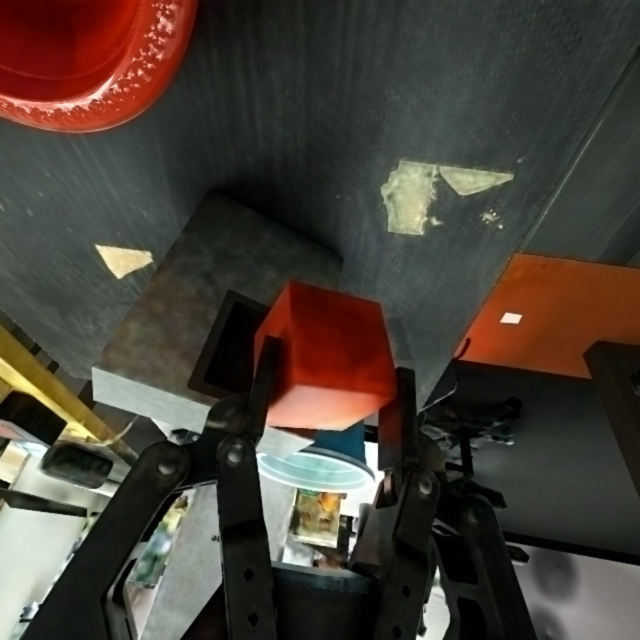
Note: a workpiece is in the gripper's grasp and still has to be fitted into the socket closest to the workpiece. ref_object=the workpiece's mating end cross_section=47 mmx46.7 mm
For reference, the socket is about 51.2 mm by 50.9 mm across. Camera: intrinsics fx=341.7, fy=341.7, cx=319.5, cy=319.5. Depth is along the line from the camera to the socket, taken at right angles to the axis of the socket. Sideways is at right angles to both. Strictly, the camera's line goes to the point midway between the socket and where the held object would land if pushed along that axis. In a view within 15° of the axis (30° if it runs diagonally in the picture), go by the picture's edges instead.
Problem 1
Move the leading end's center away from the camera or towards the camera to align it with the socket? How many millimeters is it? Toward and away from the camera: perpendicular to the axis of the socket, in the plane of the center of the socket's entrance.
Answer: away, 2.9 mm
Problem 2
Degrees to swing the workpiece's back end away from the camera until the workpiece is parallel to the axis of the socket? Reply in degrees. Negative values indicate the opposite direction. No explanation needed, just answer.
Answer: 0
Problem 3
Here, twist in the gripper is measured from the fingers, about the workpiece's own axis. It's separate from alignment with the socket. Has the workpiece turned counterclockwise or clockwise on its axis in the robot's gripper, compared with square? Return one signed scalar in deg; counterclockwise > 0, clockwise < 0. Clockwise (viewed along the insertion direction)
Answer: 11
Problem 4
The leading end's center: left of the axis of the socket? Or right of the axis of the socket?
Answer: right
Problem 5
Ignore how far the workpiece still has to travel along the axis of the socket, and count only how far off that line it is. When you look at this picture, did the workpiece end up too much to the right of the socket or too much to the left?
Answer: right
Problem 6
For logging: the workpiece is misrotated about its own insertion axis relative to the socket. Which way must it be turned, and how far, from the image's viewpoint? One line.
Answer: clockwise 14 degrees
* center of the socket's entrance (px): [266, 355]
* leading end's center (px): [297, 382]
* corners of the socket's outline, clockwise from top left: [235, 300], [316, 336], [300, 416], [201, 381]
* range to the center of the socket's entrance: 18.3 cm
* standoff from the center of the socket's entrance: 6.9 mm
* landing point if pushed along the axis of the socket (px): [292, 387]
